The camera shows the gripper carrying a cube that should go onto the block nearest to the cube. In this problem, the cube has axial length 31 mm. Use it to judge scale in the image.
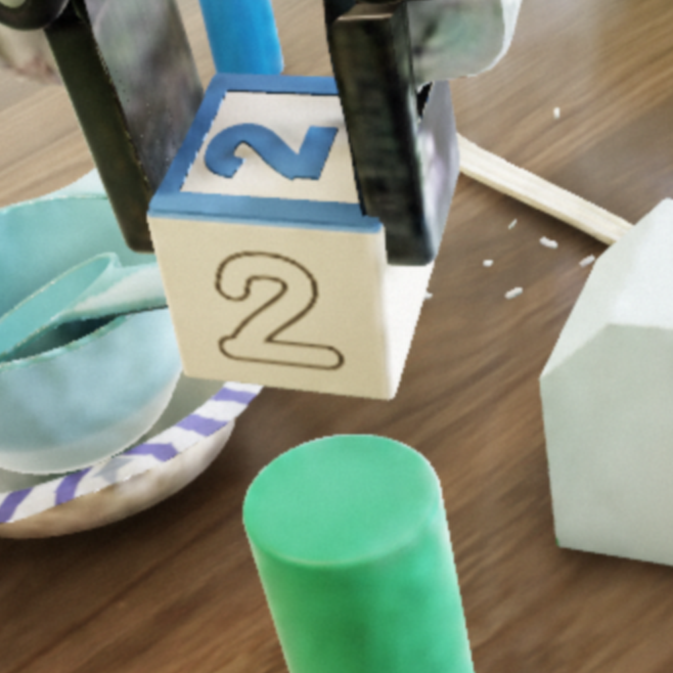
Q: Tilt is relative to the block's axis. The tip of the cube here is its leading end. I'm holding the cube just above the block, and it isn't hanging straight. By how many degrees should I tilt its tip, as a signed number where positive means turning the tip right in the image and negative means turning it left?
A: 3.5°
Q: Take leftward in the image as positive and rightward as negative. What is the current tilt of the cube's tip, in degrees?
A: 3.5°
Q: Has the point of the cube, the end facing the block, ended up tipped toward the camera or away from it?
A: Away from it
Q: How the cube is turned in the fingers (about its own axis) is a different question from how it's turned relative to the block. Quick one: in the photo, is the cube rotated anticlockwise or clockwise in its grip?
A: It's rotated anticlockwise in its grip.
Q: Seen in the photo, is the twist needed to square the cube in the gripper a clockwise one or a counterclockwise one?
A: It's a clockwise twist.
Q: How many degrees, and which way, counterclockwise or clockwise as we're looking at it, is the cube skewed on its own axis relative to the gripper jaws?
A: 1.7 degrees counterclockwise
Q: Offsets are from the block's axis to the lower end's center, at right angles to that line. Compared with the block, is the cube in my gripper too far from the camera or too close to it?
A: It's too far from the camera.
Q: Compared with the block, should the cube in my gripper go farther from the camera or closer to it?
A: It should go closer to the camera.
